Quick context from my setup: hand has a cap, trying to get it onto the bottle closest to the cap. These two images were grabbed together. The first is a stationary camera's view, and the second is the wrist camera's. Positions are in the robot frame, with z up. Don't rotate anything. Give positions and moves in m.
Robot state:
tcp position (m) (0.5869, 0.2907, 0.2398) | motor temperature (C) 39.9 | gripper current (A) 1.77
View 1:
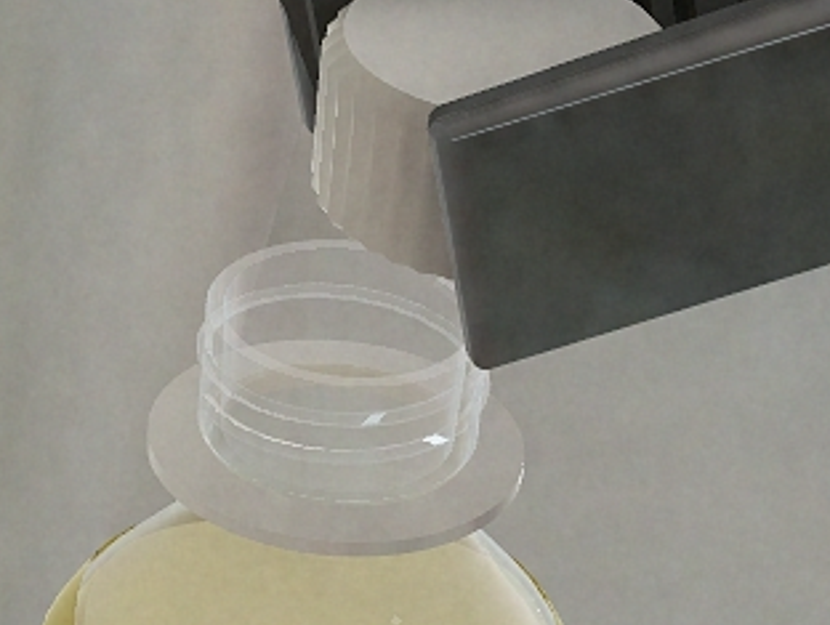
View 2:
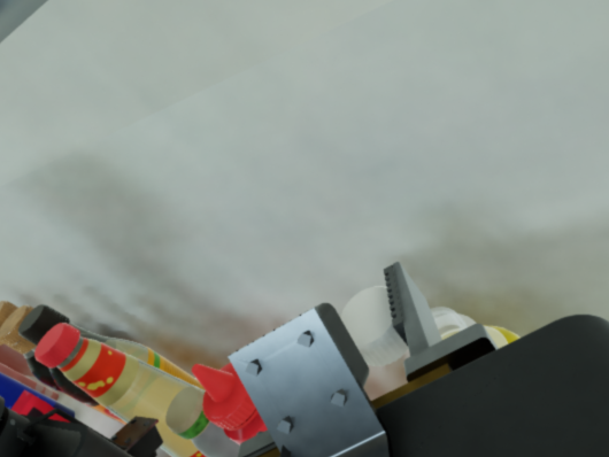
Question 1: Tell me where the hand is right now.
(0.5869, 0.2907, 0.2398)

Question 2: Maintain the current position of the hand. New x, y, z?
(0.5869, 0.2907, 0.2398)

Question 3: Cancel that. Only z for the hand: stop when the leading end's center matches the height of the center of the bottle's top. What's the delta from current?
(0.0000, 0.0000, -0.0203)
